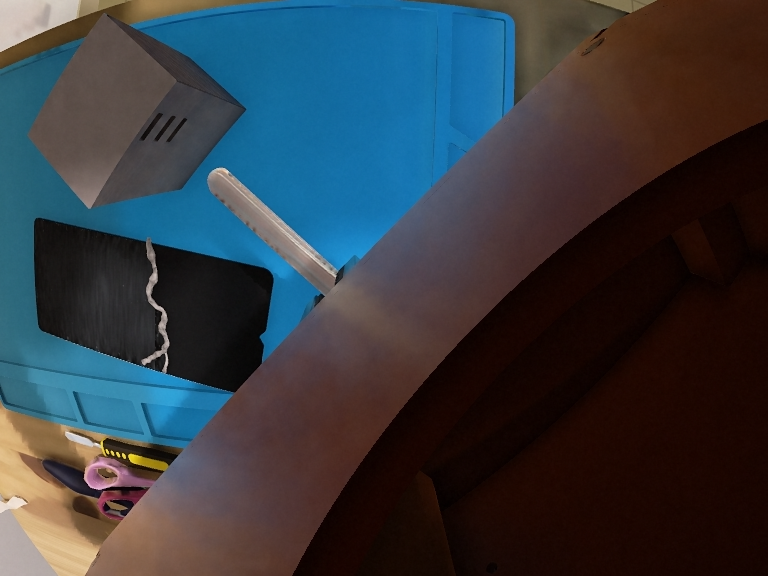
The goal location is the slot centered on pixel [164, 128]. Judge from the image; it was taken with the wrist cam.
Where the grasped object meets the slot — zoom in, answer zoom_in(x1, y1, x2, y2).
zoom_in(120, 80, 290, 250)
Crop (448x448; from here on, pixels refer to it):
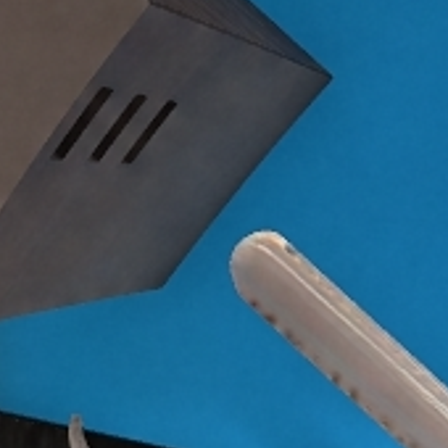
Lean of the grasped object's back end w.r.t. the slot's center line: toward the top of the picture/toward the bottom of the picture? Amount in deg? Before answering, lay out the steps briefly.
Leading end at (239,243)
30 mm back along its center line: (396,387)
If it were straight, that would be at (394,389)
The difference has a component of 2.5 px toward the top of the picture
At about 7.43 px/mm, that's 2.5 / 7.43 = 0.3 mm
Its back end leans asin(0.3 / 30) = 1° that way, so its leading end points toward the bottom of the picture
Answer: up, 1 degree
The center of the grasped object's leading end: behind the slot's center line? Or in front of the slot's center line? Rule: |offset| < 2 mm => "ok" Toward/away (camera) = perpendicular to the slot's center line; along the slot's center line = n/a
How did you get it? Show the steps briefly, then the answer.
Leading end at (239,243), slot at (117,128)
Gap along the axis ≈ 22.6 mm
Pushed straight in, it lands at (134,141)
Its miss has a component of 21.4 px away from the viewer
Scale that way ≈ 2.82 px/mm
Offset = 21.4 / 2.82 = 7.6 mm
Answer: behind
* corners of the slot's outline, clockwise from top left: (136,93), (148,96), (98,162), (86,161)
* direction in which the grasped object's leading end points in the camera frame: [-0.71, -0.66, -0.24]
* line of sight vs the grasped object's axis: 74 degrees
